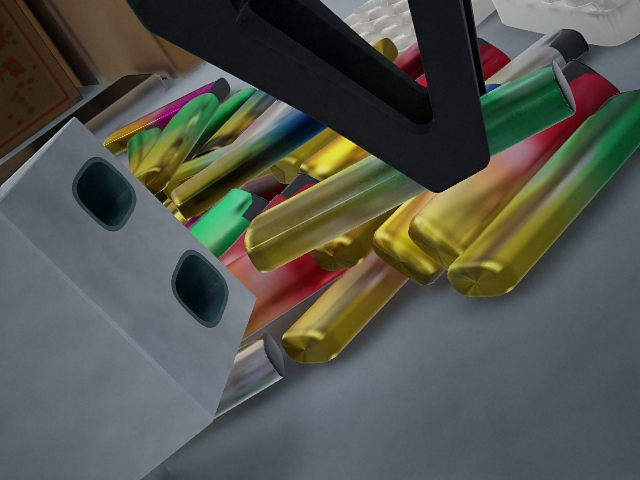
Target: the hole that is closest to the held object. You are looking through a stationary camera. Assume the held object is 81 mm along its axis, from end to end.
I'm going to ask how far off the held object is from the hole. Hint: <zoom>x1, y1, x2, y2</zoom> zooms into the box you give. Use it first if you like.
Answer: <zoom>40, 10, 400, 370</zoom>
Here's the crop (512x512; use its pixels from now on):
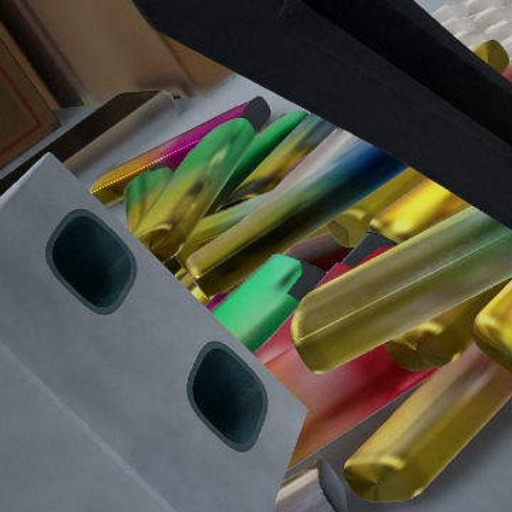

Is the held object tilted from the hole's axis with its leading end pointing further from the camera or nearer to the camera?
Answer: nearer

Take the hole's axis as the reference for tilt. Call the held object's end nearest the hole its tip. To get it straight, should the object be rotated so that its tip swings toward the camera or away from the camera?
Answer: Away from the camera

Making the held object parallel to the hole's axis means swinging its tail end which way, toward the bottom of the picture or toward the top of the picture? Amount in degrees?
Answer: up, 12 degrees

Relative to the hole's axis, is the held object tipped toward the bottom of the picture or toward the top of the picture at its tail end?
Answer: down

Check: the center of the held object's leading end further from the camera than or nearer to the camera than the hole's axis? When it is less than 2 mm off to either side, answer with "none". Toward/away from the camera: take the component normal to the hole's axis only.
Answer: further

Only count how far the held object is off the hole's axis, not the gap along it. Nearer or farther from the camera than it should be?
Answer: farther
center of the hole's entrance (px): (228, 394)
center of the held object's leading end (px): (306, 337)
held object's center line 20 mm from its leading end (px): (410, 283)
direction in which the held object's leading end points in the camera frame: [-0.85, 0.44, 0.27]

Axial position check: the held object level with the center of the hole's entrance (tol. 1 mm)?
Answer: no
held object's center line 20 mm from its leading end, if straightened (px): (394, 263)
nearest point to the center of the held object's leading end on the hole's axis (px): (291, 341)
